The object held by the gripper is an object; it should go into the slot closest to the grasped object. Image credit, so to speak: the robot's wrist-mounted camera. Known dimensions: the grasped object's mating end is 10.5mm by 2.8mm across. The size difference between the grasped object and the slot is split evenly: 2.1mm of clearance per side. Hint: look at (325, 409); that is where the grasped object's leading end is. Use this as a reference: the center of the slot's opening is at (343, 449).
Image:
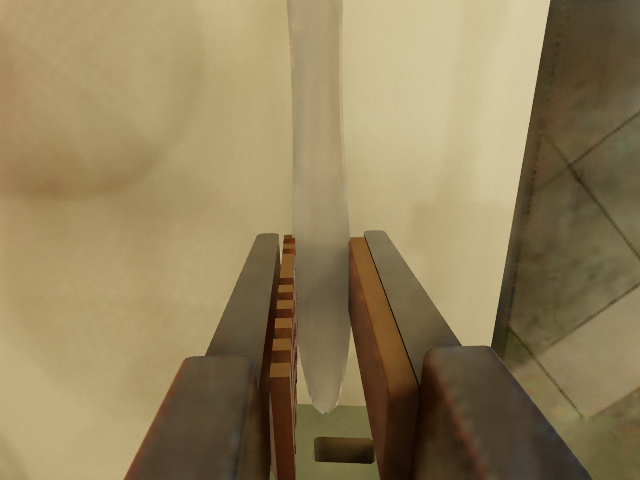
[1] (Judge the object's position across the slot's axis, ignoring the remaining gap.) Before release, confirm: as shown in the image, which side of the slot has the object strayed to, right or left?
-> Left

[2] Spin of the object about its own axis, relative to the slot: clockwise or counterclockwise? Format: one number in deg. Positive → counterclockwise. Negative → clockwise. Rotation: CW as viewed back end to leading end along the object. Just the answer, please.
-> 8

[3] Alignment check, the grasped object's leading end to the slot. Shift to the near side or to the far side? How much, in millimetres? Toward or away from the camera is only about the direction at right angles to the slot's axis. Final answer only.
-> 5.1 mm to the far side

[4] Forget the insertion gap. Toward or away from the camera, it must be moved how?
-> Away from the camera

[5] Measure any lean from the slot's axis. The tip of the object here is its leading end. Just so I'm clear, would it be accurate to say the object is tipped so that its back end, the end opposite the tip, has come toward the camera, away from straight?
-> No

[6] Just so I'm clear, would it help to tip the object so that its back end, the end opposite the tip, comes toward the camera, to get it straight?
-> Yes

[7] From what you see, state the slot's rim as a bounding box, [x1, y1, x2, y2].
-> [311, 436, 375, 464]

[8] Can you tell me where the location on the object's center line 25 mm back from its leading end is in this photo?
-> (322, 301)

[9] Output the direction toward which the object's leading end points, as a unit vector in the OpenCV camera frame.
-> [0.03, 0.95, 0.30]

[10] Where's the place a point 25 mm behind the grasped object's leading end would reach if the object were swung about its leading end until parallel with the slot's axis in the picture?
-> (322, 307)

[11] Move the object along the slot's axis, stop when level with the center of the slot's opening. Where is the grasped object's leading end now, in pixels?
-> (327, 469)
